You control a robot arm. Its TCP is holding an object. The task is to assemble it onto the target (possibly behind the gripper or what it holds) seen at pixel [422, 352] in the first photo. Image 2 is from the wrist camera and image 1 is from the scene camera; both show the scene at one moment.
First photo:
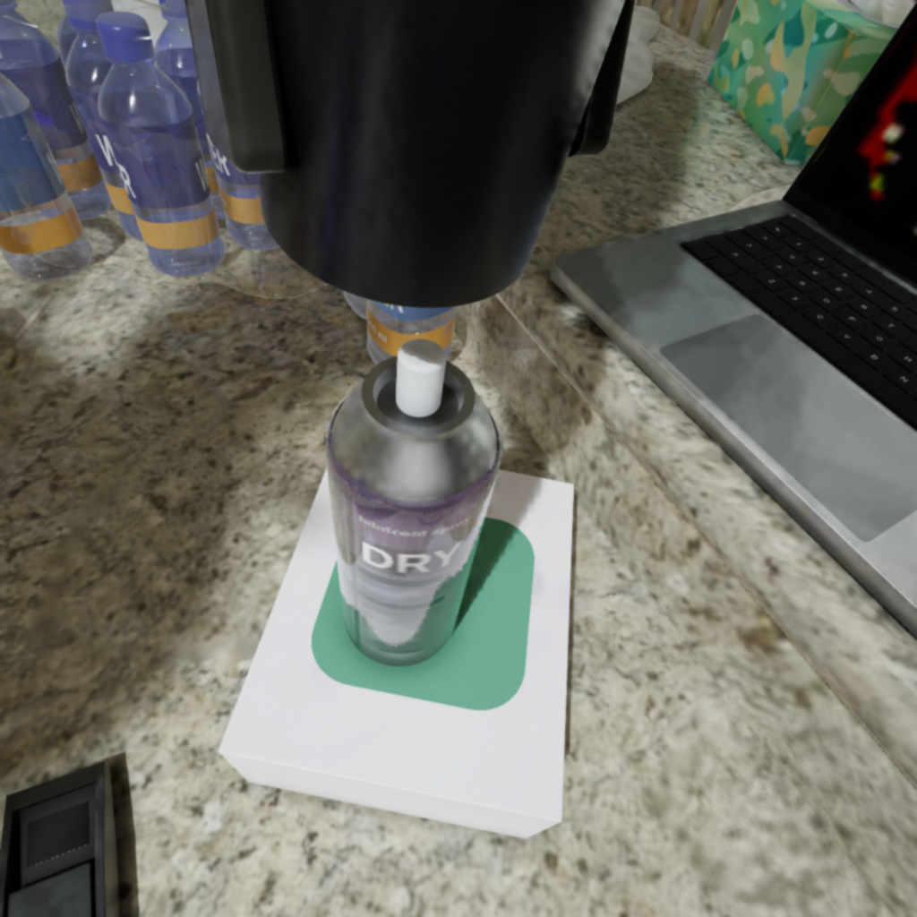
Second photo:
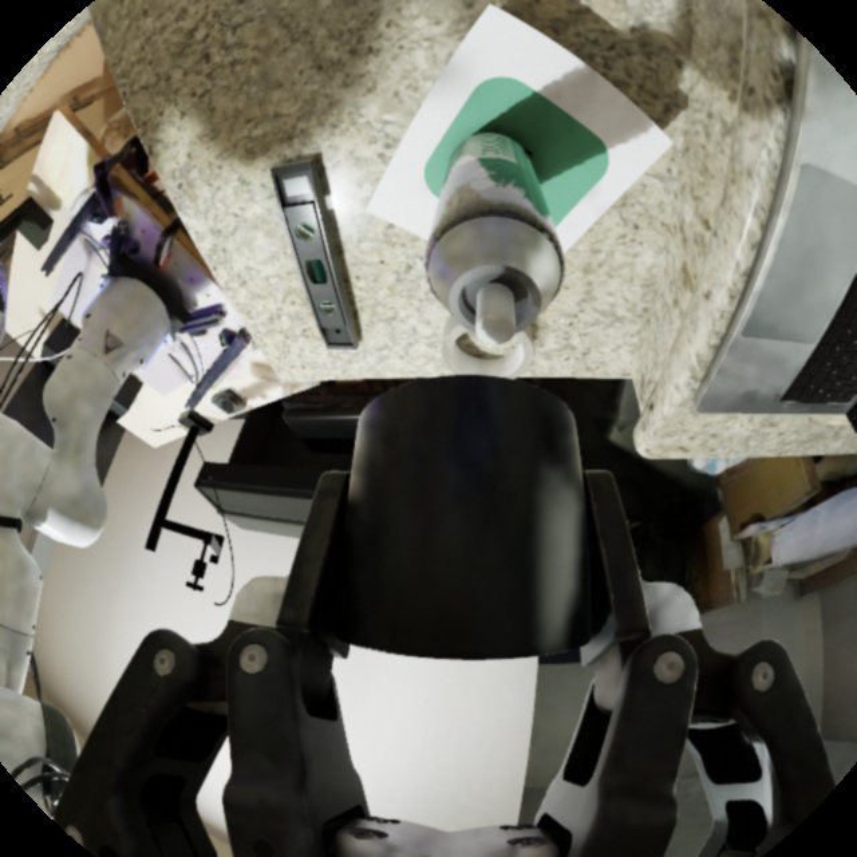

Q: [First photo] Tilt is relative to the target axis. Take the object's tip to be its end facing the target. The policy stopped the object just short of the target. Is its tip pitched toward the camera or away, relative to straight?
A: Its tip is pitched away from the camera.
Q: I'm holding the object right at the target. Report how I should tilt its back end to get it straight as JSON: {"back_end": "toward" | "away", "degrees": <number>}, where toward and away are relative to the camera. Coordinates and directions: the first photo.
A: {"back_end": "away", "degrees": 4}
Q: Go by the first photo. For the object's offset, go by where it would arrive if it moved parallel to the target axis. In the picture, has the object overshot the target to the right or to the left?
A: It has overshot to the left.
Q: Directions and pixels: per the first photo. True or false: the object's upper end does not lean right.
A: false
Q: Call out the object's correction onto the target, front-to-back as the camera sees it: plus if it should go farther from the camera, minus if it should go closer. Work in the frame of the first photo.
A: +3 mm
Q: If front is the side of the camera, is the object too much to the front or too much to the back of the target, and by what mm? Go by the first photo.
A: Too much to the front, 3 mm.
